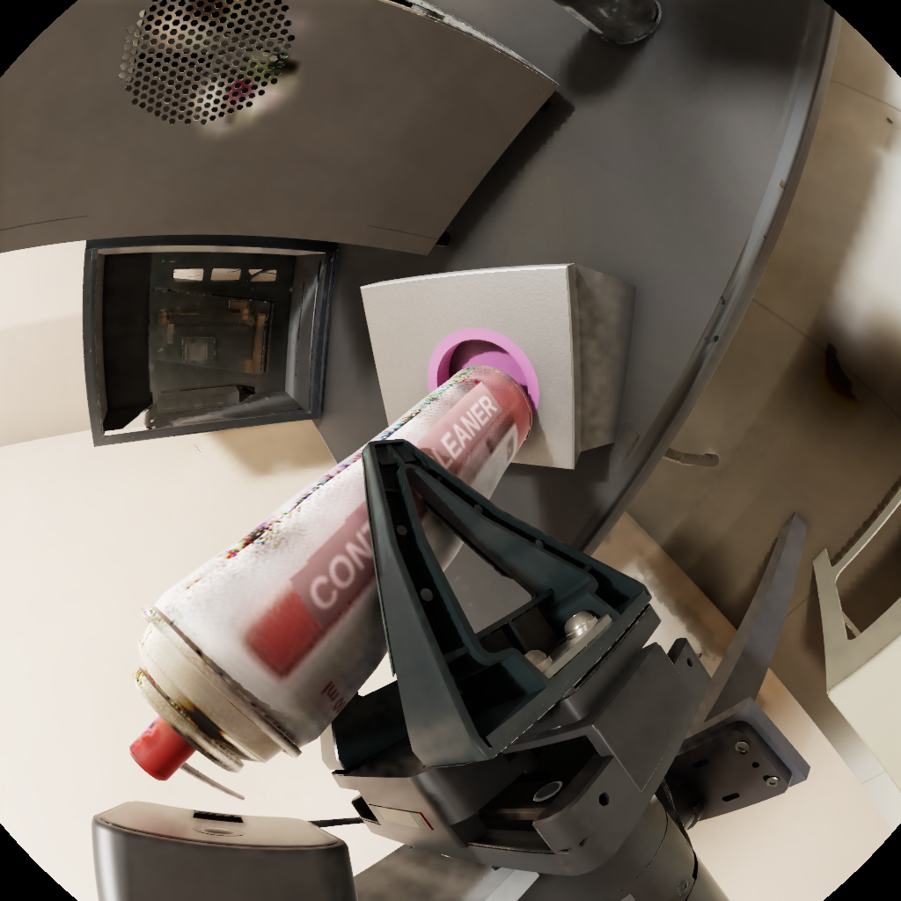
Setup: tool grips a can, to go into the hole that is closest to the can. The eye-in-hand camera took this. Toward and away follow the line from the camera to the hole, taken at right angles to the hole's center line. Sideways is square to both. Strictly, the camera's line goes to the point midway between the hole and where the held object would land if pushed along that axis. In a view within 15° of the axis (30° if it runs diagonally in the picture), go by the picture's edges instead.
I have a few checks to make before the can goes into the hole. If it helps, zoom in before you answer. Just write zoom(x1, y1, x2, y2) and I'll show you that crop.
zoom(230, 260, 680, 710)
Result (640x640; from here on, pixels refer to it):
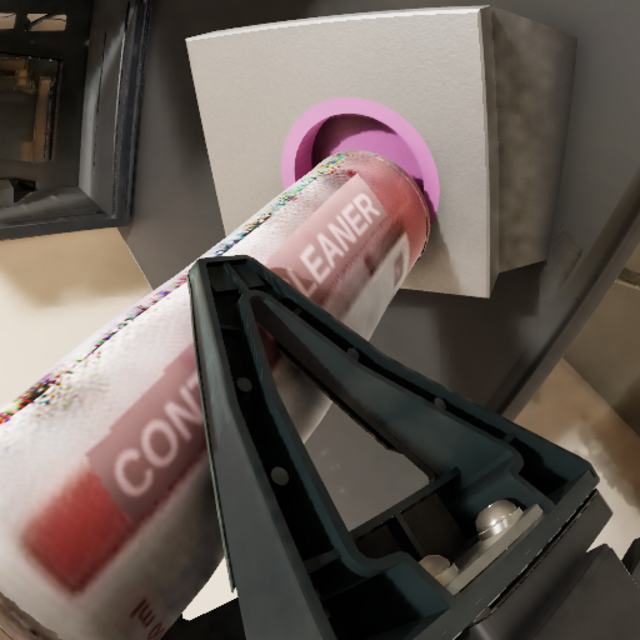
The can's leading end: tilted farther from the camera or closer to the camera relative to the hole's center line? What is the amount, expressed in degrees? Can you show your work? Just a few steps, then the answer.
Leading end at (365,215)
50 mm back along its center line: (296,287)
If it were straight, that would be at (297,288)
The difference has a component of 0.0 px farther from the camera
At about 2.7 px/mm, that's 0.0 / 2.7 = 0.0 mm
Its rear end leans asin(0.0 / 50) = 0° that way
Final answer: 0 deg
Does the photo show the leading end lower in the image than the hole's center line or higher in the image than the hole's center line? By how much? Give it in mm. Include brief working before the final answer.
Leading end at (365,215), hole at (356,182)
Gap along the axis ≈ 3.4 mm
Pushed straight in, it lands at (369,211)
Its miss has a component of 29.5 px down in the image
Scale that way ≈ 2.91 px/mm
Offset = 29.5 / 2.91 = 10.1 mm
Final answer: 10.1 mm lower
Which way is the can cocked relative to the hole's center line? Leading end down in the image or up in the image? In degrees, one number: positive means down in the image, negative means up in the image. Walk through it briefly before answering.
Leading end at (365,215)
50 mm back along its center line: (296,287)
If it were straight, that would be at (297,288)
The difference has a component of 0.4 px up in the image
At about 3.67 px/mm, that's 0.4 / 3.67 = 0.1 mm
Its rear end leans asin(0.1 / 50) = 0° that way
Final answer: 0
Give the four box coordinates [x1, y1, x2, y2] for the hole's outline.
[294, 113, 423, 247]
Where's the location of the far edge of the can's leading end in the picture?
(325,253)
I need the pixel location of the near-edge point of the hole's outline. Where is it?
(402,136)
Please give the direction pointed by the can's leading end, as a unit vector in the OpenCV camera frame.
[0.44, -0.47, 0.76]
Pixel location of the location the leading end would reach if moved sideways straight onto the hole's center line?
(352,186)
